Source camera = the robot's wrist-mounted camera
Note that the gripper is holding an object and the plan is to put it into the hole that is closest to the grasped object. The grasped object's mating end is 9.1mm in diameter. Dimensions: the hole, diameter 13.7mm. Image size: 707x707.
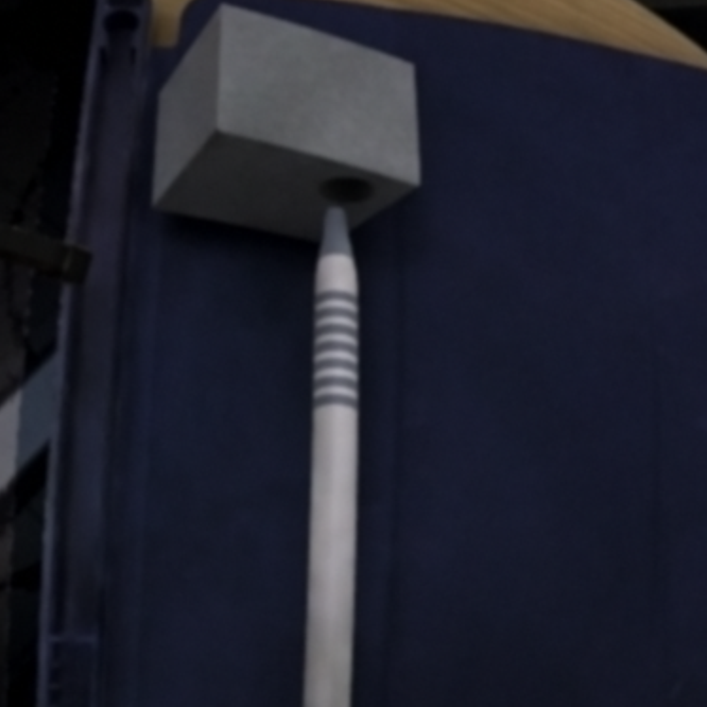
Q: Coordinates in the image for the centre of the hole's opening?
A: (346, 190)

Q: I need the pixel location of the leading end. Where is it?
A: (335, 209)

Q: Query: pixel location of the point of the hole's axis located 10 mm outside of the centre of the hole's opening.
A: (347, 227)

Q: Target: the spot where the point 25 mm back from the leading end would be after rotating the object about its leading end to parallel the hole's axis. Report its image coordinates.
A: (335, 310)

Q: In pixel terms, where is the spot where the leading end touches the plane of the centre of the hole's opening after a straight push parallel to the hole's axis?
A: (335, 181)

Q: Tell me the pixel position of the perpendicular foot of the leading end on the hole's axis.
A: (347, 218)

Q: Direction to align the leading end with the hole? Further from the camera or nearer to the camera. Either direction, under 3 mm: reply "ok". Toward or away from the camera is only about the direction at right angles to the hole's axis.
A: Further

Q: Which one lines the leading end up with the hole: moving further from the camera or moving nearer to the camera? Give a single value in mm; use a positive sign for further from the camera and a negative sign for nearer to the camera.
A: 4.6

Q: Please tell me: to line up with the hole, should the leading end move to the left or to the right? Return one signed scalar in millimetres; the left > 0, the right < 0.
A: -2.6

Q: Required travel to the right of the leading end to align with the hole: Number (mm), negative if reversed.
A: 2.6

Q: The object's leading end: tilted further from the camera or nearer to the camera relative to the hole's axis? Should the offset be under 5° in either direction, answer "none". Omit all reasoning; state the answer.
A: Further

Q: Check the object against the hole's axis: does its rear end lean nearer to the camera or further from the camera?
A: Nearer

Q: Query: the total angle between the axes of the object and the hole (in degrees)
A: 8.1
